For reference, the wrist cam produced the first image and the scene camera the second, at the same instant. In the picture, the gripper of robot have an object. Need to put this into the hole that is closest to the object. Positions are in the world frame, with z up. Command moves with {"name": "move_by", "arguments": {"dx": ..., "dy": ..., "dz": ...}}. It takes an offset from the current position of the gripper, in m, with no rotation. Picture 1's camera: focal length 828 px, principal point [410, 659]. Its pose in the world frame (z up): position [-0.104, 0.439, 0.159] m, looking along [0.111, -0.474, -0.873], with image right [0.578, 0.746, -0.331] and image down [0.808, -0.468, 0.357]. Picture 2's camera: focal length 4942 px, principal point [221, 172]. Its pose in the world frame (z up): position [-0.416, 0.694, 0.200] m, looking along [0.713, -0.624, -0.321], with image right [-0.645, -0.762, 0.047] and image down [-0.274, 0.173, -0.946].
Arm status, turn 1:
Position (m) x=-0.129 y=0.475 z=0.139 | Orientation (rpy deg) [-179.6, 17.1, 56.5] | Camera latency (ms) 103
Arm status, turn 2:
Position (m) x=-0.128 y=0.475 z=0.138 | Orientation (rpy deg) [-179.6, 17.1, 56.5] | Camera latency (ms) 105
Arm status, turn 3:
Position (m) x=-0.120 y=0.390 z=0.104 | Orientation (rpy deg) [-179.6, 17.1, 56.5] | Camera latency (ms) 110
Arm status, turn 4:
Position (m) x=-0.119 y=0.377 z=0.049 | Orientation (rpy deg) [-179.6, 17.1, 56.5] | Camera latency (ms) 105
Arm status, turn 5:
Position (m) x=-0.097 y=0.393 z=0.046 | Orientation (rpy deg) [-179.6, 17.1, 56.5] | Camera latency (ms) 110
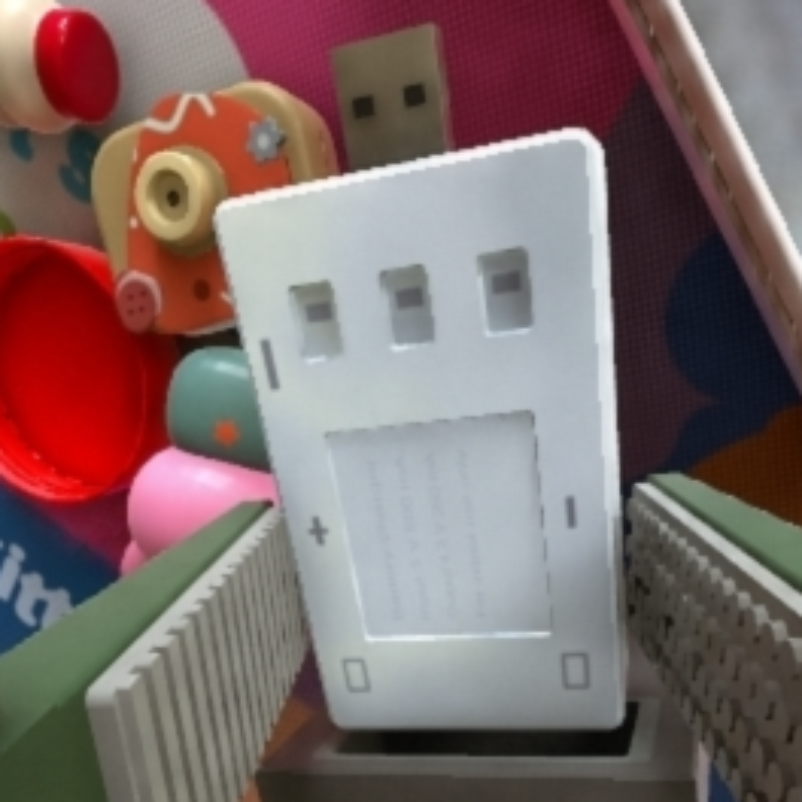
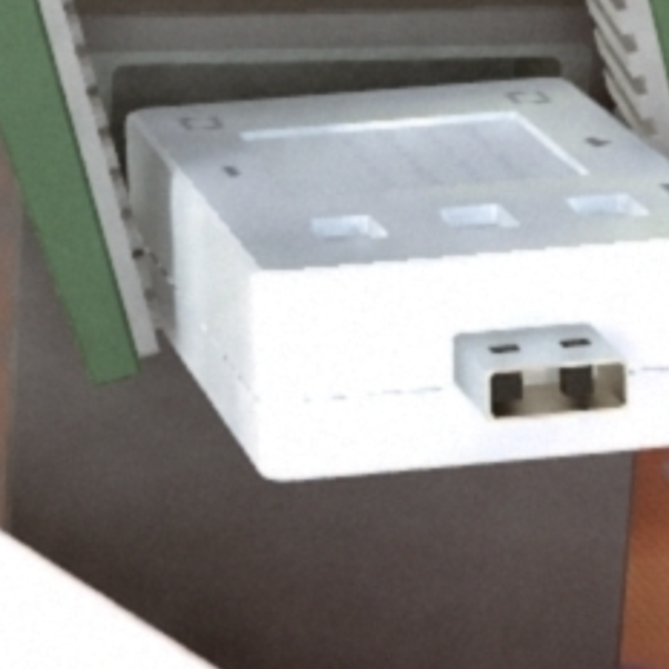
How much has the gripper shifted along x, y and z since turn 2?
x=0.031 y=-0.082 z=-0.092
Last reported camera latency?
110 ms
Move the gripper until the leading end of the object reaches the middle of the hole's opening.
{"name": "move_by", "arguments": {"dx": 0.004, "dy": -0.001, "dz": 0.002}}
